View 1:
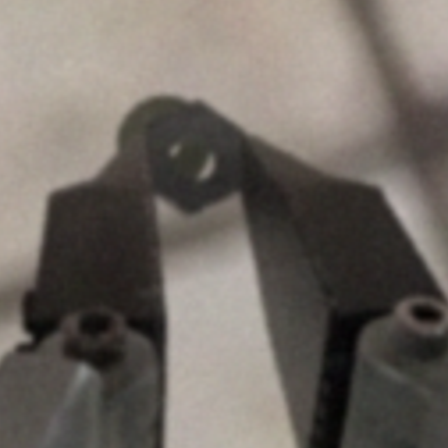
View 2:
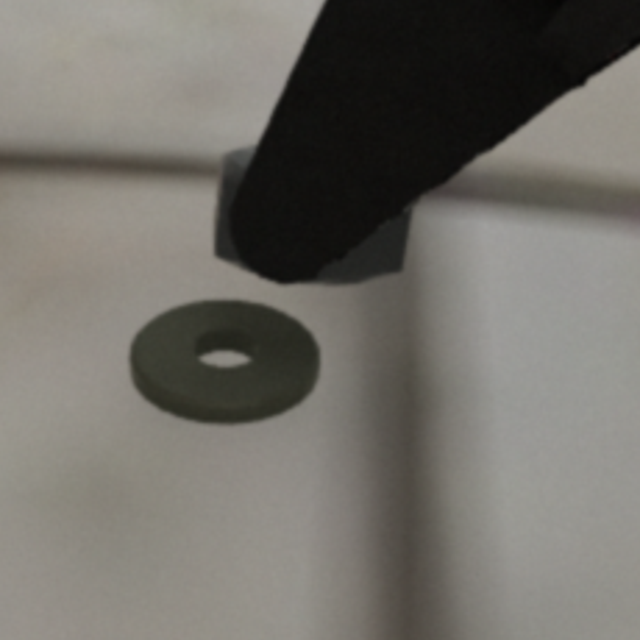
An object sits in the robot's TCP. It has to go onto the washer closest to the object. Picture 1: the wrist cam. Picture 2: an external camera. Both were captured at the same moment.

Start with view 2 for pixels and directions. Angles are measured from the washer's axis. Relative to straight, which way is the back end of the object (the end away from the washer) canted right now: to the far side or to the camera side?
Far side
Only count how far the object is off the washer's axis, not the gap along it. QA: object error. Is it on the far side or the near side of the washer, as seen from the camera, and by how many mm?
Far side, 3.5 mm
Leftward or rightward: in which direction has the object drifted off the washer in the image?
Rightward
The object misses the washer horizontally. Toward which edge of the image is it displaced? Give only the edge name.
right
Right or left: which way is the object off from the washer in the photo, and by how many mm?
Right, 6.1 mm
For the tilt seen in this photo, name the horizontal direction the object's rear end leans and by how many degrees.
Right, 3°
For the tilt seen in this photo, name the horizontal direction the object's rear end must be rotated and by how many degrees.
Left, 3°
